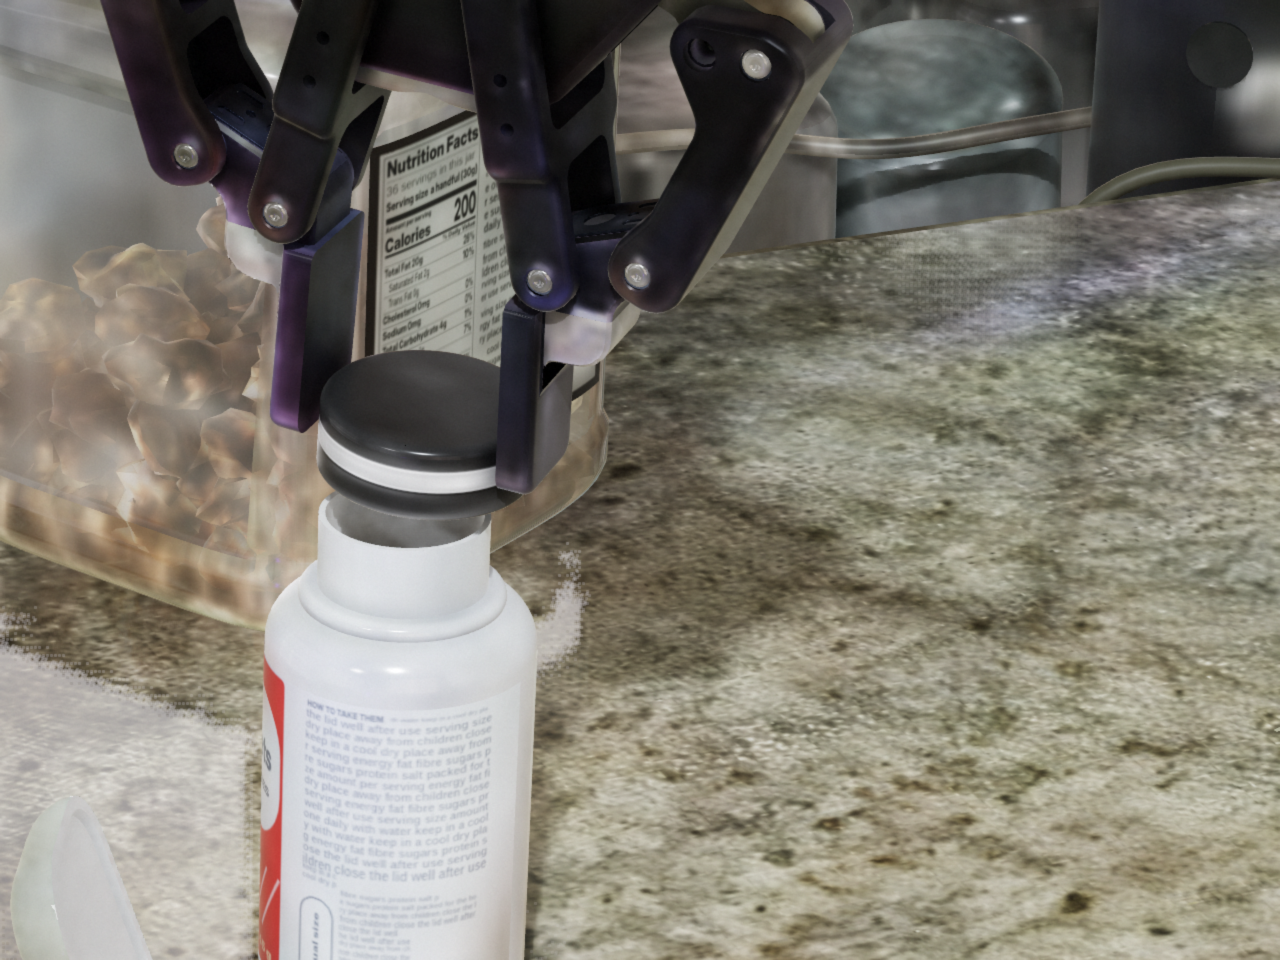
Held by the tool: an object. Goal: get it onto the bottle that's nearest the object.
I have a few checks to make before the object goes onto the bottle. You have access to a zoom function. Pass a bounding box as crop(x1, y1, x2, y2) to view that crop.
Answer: crop(230, 220, 650, 640)
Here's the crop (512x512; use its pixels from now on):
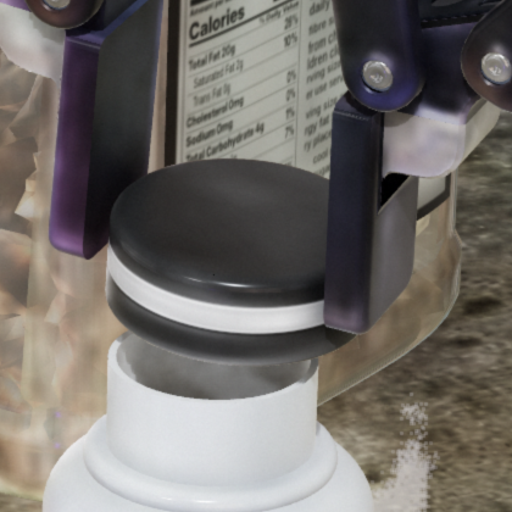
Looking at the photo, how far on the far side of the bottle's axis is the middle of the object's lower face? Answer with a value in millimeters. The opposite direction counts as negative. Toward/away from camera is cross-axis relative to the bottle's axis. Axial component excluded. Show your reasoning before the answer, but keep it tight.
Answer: Leading end at (238, 301), bottle at (214, 358)
Gap along the axis ≈ 8.1 mm
Pushed straight on, it lands at (236, 350)
Its miss has a component of 8.3 px further from the camera
Scale that way ≈ 2.82 px/mm
Offset = 8.3 / 2.82 = 2.9 mm
=> 2.9
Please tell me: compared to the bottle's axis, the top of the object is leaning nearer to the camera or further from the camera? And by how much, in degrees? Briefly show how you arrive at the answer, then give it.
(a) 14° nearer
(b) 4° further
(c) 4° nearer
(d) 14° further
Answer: If it were straight, the object would be seen about 65° from end-on
It's seen about 61° from end-on
Its top leans 65 - 61 = 4° nearer to the camera, so its leading end points further from the camera
=> c
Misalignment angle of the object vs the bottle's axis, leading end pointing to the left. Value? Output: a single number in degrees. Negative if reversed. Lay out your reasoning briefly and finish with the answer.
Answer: Leading end at (238, 301)
10 mm back along its center line: (242, 243)
If it were straight, that would be at (240, 240)
The difference has a component of 2.8 px to the right
At about 6.7 px/mm, that's 2.8 / 6.7 = 0.4 mm
Its top leans asin(0.4 / 10) = 2° that way, so its leading end points to the left
=> 2
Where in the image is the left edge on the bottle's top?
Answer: (107, 354)
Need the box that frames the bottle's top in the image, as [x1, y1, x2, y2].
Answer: [108, 314, 319, 403]
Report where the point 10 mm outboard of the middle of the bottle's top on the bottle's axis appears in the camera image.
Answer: (215, 297)
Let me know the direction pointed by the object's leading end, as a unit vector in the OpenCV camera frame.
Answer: [-0.09, 0.87, 0.49]
